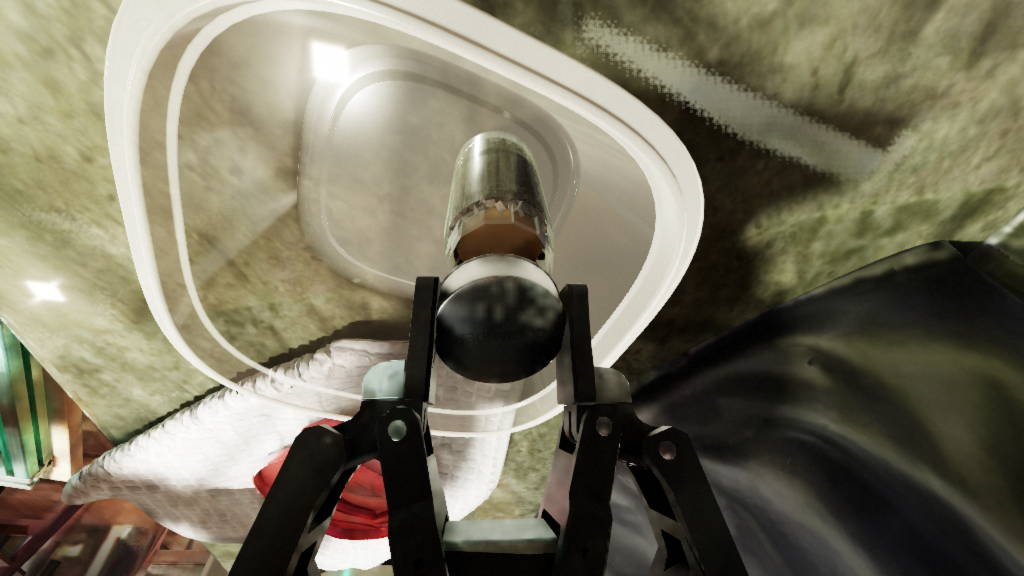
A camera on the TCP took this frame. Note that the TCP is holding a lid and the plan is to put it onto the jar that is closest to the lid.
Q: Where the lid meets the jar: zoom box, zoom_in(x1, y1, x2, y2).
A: zoom_in(370, 170, 580, 380)
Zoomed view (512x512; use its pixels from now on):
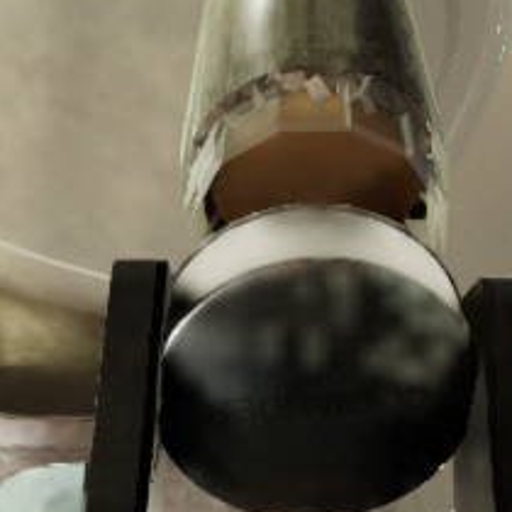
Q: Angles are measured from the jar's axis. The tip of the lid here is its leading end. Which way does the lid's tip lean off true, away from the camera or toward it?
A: Away
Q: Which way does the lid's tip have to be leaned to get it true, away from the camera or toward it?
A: Toward
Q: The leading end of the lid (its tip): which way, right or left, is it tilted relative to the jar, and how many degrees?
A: Left, 2°
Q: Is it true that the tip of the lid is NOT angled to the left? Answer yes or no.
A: no
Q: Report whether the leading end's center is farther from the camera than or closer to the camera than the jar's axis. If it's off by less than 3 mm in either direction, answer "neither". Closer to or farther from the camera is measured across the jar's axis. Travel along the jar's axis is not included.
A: farther
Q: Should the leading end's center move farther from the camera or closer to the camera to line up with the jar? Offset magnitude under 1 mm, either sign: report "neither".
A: closer
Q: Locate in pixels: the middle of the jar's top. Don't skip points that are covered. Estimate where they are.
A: (317, 236)
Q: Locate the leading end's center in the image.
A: (311, 341)
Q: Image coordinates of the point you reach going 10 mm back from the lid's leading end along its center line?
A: (314, 382)
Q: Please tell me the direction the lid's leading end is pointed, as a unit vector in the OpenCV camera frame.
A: [-0.08, -0.51, 0.86]
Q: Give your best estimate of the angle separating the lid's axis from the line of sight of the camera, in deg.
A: 34 deg
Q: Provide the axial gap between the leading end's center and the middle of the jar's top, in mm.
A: 7.9 mm
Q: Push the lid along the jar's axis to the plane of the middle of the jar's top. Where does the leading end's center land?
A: (310, 305)
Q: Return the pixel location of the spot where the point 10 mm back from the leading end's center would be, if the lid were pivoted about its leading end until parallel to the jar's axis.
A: (313, 391)
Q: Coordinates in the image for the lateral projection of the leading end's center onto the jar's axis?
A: (319, 271)
